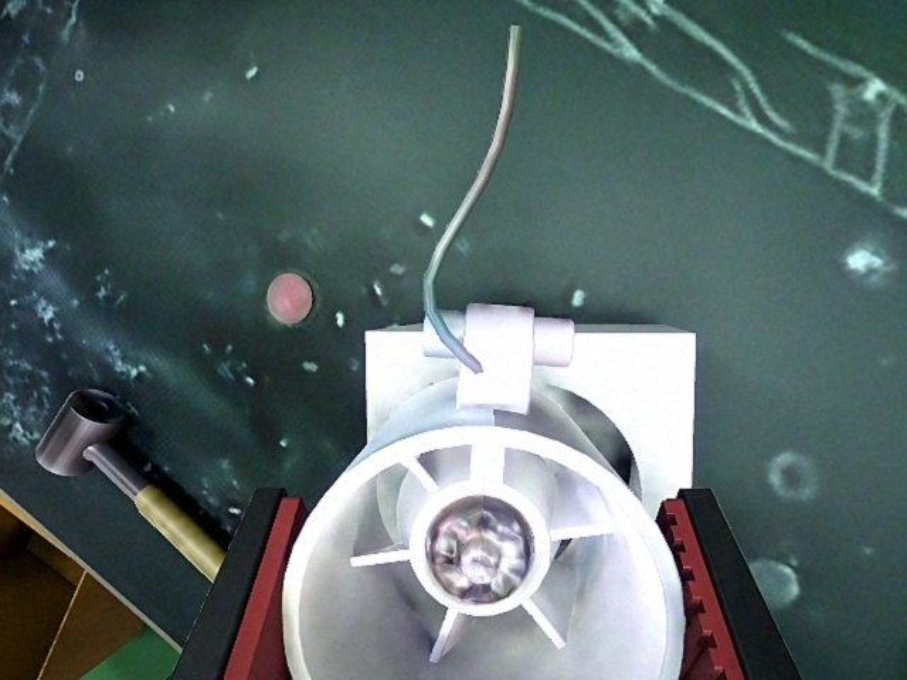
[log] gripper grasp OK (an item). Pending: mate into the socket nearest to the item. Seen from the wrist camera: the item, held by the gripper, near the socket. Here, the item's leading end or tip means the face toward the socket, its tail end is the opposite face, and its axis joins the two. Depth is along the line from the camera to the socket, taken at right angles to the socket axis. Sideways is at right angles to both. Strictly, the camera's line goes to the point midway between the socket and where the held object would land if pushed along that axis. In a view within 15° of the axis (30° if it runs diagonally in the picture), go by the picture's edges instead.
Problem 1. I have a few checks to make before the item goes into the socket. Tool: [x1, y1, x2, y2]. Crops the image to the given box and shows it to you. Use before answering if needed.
[300, 240, 740, 680]
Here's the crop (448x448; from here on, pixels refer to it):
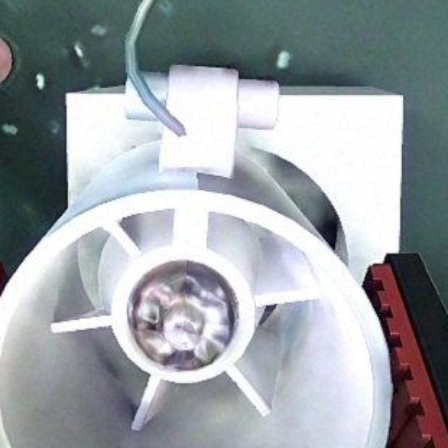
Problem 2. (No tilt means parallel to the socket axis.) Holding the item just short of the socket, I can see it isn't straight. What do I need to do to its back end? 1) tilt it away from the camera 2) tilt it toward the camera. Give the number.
1
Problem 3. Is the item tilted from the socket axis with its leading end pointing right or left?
left
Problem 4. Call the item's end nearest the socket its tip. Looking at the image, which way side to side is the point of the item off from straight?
Left
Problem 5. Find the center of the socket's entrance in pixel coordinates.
[230, 254]
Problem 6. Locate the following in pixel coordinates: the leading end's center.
[183, 252]
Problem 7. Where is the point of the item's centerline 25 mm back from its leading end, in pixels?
[182, 298]
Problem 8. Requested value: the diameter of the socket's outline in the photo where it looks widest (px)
229
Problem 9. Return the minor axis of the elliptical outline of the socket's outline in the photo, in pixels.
210
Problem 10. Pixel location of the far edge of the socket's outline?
[191, 349]
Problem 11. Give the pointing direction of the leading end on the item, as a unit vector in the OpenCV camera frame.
[0.05, -0.07, 1.00]
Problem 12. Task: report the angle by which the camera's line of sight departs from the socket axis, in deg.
21
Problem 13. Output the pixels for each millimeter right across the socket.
4.0
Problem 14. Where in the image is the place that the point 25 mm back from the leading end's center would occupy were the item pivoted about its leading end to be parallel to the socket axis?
[159, 297]
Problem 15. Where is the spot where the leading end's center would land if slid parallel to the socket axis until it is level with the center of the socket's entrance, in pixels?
[192, 236]
